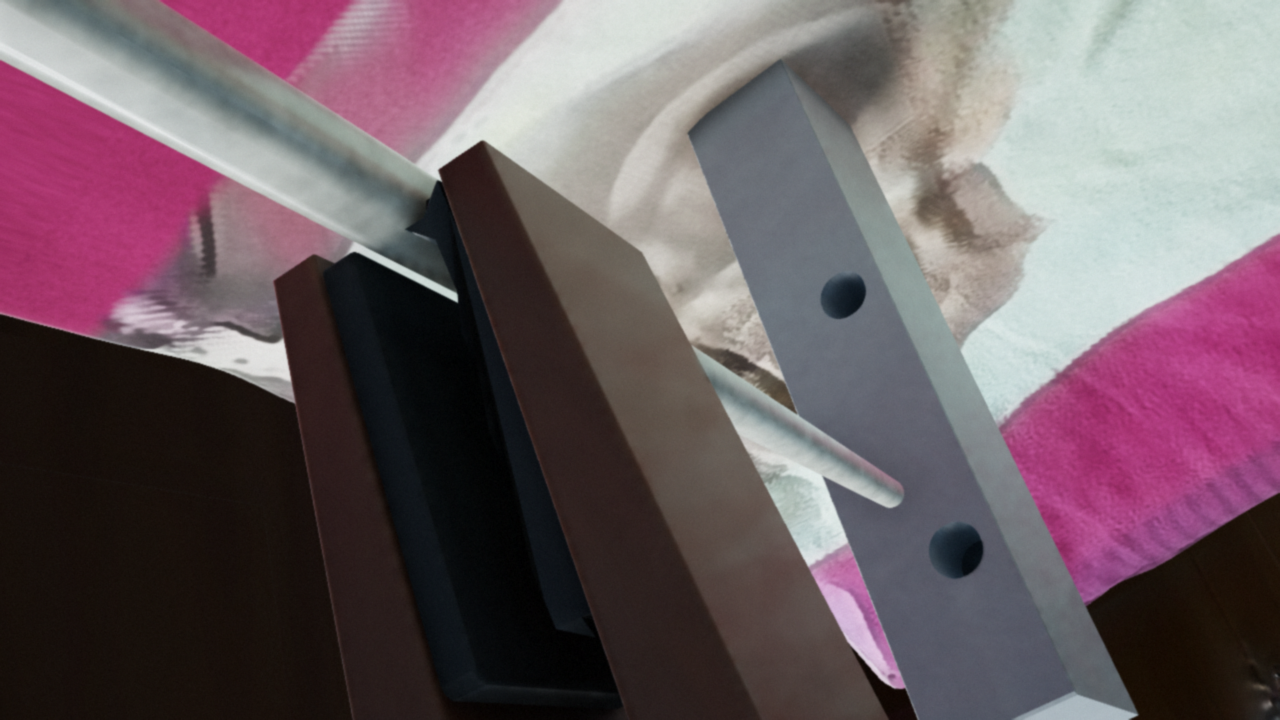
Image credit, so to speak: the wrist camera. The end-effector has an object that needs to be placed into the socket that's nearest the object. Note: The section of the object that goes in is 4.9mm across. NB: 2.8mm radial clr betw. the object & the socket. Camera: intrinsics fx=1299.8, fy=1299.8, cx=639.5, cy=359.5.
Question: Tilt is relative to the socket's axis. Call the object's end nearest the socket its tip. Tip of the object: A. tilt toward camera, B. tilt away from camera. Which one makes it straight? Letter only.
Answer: A

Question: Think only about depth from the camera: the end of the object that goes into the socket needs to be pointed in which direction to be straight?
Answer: Toward the camera

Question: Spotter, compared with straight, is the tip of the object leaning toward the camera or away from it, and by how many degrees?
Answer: Away from the camera, 10.0°

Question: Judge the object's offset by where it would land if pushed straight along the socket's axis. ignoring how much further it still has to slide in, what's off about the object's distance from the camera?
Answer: it's too close

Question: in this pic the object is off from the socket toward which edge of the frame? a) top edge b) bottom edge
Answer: a

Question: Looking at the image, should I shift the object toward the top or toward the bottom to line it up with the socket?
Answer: Shift it toward the bottom of the image.

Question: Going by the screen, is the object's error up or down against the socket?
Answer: The error is up on the screen.
